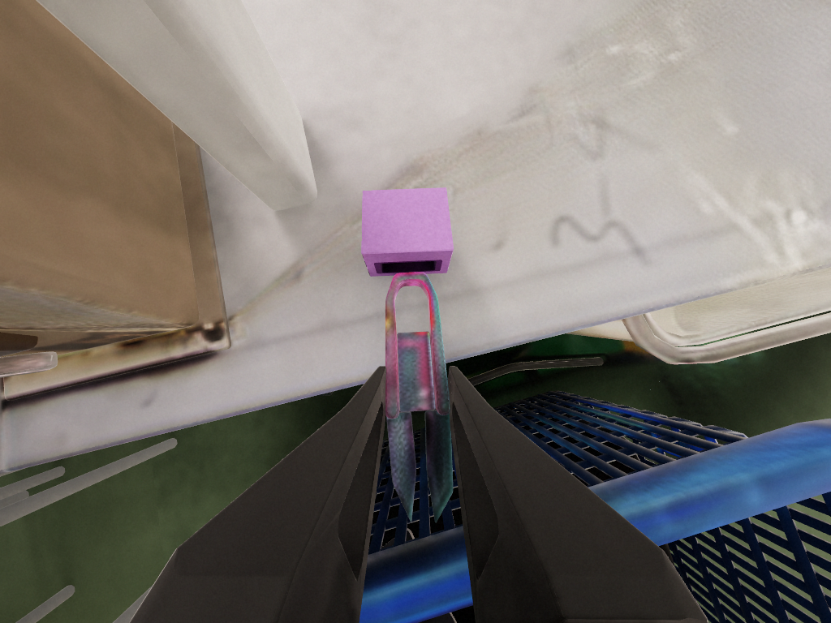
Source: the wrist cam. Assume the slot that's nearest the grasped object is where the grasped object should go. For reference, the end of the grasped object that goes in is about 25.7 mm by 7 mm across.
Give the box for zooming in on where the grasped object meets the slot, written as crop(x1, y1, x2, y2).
crop(270, 200, 530, 460)
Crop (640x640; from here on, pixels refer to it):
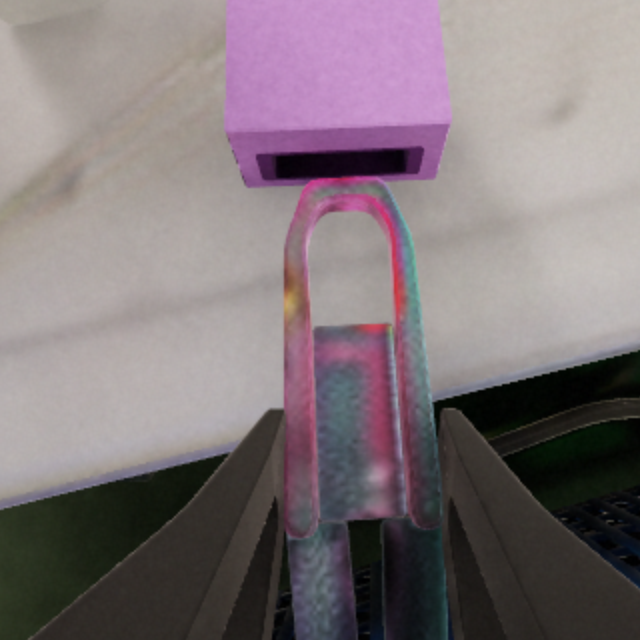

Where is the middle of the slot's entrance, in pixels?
[340, 164]

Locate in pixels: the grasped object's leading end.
[344, 184]

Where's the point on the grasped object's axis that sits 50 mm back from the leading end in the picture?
[359, 426]

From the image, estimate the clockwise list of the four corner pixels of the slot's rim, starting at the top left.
[270, 155], [410, 149], [405, 172], [276, 178]

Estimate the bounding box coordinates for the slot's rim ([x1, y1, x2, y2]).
[270, 149, 410, 178]

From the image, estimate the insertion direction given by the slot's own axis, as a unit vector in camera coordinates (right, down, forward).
[-0.05, -0.95, 0.32]

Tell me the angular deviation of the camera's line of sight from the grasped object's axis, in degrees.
63°

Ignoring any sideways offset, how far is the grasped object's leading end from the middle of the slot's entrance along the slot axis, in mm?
4 mm

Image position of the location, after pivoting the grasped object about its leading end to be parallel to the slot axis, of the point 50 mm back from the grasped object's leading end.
[357, 427]

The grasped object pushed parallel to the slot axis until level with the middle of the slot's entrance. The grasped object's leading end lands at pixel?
[344, 168]

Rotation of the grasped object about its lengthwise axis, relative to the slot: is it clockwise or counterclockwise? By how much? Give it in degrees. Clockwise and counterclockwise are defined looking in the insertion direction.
Clockwise, 2°

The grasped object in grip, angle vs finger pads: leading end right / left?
Left

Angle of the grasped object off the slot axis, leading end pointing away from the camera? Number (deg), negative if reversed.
0

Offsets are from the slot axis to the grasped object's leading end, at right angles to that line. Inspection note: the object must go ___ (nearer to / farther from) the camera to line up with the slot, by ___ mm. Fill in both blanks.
Nearer to, 2 mm

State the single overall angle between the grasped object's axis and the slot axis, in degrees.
0°
